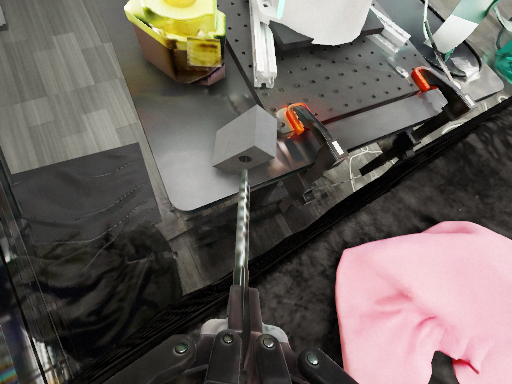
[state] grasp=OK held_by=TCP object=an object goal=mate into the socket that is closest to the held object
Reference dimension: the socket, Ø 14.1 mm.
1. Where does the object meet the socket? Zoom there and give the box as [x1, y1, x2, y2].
[190, 120, 290, 220]
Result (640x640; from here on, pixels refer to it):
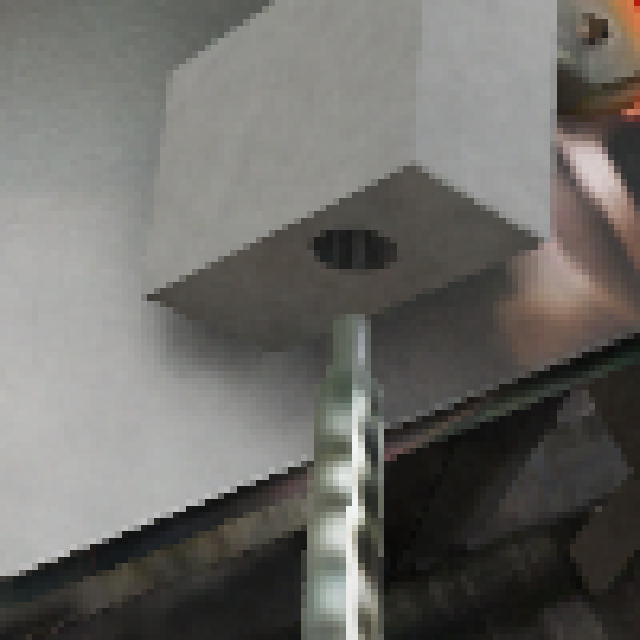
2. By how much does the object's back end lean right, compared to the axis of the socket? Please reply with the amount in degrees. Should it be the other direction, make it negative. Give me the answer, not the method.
+2
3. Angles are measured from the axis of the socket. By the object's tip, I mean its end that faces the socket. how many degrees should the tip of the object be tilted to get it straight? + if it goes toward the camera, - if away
+15°
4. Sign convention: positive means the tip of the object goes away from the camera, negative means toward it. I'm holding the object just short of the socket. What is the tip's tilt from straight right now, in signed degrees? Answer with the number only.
15
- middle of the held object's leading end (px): (351, 326)
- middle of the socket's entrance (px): (354, 250)
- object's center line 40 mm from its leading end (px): (343, 551)
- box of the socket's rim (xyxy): [309, 228, 399, 271]
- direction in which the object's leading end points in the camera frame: [0.00, -0.82, 0.57]
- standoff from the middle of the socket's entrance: 14.9 mm
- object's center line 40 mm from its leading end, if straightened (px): (332, 581)
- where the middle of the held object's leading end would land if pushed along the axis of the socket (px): (358, 240)
